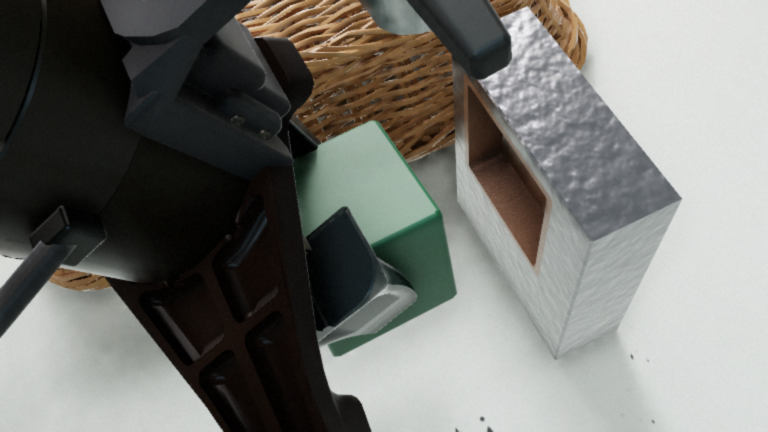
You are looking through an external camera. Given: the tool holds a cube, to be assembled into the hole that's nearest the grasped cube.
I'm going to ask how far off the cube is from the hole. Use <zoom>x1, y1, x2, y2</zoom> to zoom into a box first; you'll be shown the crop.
<zoom>280, 10, 620, 350</zoom>
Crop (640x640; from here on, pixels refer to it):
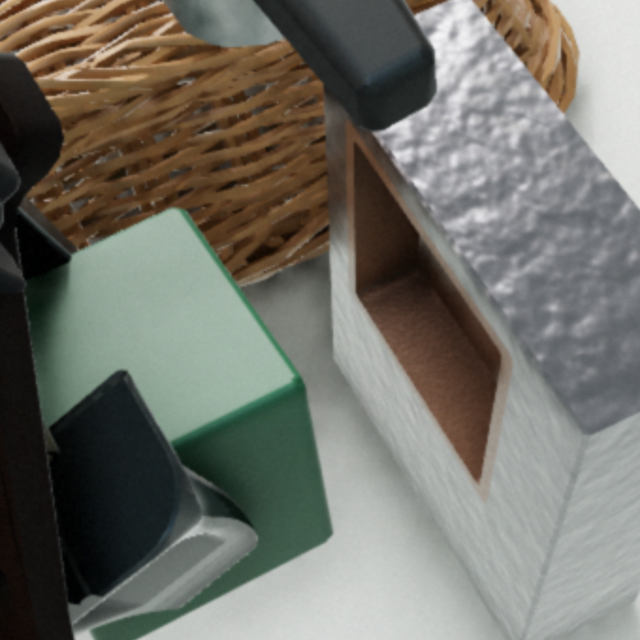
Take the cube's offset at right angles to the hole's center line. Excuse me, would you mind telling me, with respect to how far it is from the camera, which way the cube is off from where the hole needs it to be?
Too near the camera
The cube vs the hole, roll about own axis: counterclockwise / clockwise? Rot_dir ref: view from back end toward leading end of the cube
counterclockwise
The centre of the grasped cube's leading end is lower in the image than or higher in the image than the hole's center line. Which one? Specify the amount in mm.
higher, 3.5 mm
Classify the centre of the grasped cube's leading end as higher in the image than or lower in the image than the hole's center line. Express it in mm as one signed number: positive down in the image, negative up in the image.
-3.5
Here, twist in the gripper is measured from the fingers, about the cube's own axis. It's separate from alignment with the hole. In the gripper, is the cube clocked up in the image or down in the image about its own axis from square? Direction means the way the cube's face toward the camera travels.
up
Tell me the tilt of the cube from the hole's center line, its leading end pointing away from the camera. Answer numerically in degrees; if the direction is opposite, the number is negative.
+1
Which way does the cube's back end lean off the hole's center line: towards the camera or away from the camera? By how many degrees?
towards, 1 deg
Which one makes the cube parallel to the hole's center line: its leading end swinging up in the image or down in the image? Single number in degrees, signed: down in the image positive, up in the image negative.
+1
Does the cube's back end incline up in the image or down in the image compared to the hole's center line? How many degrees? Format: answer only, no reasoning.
down, 1 deg
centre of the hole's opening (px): (418, 319)
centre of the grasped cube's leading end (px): (260, 372)
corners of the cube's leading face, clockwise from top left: (180, 199), (308, 381), (337, 539), (224, 365)
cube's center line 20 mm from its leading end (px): (164, 420)
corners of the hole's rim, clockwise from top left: (353, 138), (502, 354), (479, 487), (355, 293)
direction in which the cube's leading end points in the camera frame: [0.89, -0.44, 0.13]
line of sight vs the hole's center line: 74 deg
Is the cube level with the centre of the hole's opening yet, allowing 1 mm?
no
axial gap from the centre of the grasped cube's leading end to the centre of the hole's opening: 32.7 mm
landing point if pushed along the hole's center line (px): (416, 300)
